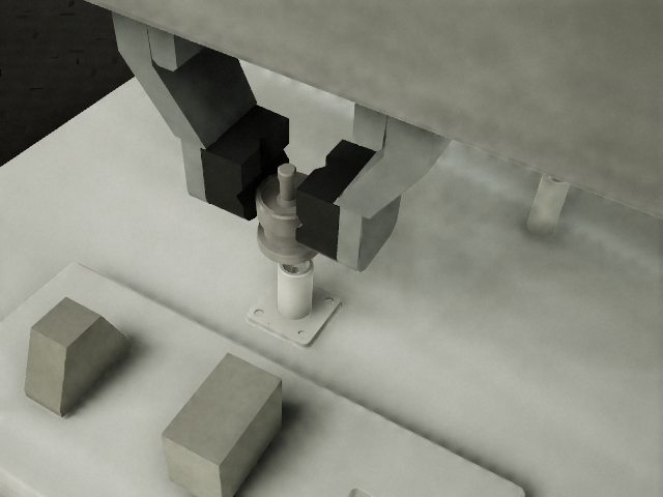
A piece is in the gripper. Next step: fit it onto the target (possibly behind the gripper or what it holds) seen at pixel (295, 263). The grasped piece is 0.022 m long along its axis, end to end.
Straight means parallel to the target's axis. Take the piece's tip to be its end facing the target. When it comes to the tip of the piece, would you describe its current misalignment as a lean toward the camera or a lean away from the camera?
Away

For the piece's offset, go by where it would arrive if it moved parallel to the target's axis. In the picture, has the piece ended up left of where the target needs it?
Yes

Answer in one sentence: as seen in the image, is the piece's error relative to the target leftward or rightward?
Its error is leftward.

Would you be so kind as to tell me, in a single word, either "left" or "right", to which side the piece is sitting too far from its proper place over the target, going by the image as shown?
left

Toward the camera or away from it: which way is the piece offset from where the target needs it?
Toward

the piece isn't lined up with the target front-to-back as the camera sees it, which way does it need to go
back, away from the camera

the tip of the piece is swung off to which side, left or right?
right
